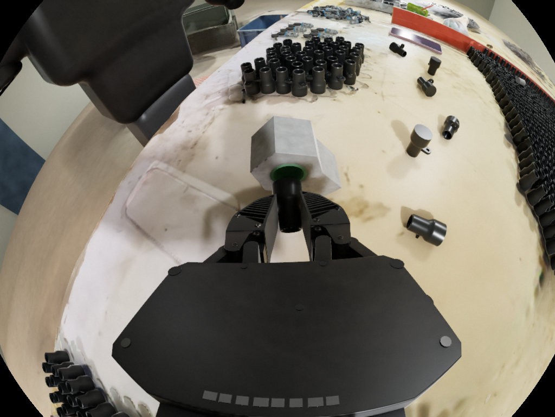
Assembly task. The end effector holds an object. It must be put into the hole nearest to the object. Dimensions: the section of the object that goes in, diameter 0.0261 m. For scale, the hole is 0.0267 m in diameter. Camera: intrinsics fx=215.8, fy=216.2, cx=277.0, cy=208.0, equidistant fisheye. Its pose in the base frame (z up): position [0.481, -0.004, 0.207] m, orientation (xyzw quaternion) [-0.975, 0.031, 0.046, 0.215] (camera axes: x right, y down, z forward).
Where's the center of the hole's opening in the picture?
(288, 175)
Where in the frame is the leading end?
(286, 184)
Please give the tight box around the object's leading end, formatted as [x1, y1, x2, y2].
[271, 177, 301, 191]
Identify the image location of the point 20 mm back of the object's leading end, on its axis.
(288, 206)
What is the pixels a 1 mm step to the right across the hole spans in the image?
1.1
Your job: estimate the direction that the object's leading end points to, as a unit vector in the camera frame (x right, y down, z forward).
[-0.07, -0.94, 0.34]
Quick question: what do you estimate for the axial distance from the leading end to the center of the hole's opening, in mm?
6.3 mm
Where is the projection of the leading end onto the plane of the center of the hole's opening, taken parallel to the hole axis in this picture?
(286, 178)
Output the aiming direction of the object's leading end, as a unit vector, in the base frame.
[-0.02, 1.00, 0.09]
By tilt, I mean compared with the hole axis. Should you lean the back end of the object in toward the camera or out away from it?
toward
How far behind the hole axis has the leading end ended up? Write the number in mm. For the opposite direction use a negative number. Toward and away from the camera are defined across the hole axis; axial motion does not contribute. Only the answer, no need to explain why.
5.9
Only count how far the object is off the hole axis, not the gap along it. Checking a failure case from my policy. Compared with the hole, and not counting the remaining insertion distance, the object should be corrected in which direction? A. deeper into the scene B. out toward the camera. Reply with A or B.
B
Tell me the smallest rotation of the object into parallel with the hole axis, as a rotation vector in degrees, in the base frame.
[-5, 0, -1]
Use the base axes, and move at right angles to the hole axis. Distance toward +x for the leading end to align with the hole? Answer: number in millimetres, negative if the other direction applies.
2.5
